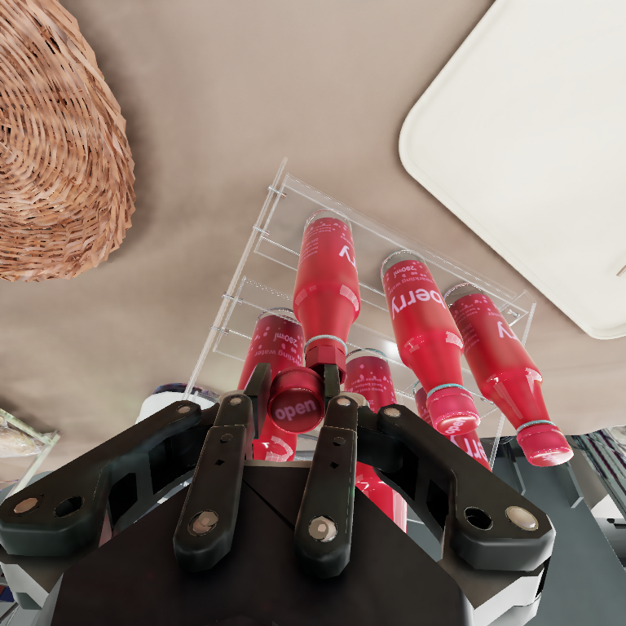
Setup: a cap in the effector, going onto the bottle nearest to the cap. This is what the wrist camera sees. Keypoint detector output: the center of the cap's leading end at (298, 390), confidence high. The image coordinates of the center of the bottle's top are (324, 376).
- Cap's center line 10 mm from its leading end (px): (296, 401)
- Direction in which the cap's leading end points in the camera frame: [0.01, -0.30, 0.95]
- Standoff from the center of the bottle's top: 10 mm
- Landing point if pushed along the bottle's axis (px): (299, 375)
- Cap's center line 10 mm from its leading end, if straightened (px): (296, 407)

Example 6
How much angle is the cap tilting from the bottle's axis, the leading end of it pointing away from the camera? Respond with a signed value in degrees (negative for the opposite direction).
+23

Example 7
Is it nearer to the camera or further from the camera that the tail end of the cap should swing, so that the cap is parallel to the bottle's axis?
Further

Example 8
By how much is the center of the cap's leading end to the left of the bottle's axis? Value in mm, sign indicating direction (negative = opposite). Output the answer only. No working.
+14

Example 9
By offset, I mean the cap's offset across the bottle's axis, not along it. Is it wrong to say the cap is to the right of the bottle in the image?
Yes

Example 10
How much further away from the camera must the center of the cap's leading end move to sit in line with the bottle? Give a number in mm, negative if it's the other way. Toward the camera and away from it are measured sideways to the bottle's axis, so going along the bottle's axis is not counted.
-1
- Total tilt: 23°
